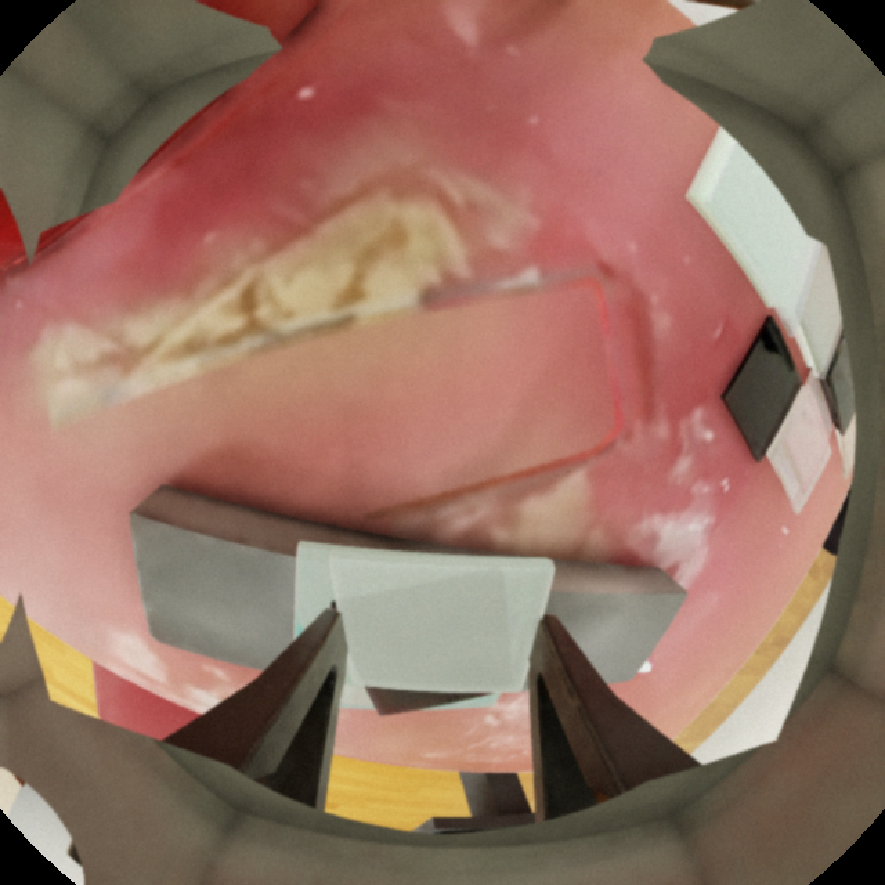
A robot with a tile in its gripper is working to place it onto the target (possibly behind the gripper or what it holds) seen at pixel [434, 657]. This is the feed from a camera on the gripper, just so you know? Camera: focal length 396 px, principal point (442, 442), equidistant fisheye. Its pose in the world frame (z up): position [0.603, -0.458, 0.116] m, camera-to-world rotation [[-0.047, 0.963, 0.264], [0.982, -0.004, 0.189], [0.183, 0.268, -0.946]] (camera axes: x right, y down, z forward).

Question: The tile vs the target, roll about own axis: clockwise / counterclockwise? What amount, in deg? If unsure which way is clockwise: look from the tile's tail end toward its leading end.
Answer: Clockwise, 10.0°

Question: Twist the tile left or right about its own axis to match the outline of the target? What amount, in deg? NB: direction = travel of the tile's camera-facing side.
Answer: Left, 10.0°

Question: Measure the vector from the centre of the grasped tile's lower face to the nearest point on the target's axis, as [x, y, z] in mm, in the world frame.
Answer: [19.1, 0.7, 0.0]

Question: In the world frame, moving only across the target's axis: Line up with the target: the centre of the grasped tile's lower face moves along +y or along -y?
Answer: +y

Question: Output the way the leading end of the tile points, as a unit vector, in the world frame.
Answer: [-0.10, 0.21, -0.97]

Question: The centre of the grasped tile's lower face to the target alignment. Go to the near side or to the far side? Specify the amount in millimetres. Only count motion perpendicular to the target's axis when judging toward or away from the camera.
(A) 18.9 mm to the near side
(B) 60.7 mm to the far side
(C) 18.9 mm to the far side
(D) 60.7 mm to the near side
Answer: C

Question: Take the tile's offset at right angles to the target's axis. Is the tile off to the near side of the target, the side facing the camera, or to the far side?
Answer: near

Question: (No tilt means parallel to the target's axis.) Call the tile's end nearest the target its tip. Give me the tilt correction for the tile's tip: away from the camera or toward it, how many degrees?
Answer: Away from the camera, 3.4°

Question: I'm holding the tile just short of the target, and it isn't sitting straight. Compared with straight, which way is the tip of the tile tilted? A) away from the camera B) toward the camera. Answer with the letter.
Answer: B

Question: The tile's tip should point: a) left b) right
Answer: a

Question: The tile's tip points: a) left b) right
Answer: b
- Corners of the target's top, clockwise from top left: (328, 607), (504, 569), (514, 688), (378, 719)
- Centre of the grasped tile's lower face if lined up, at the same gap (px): (438, 676)
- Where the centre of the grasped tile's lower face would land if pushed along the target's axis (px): (434, 612)
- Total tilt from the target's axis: 13.5°
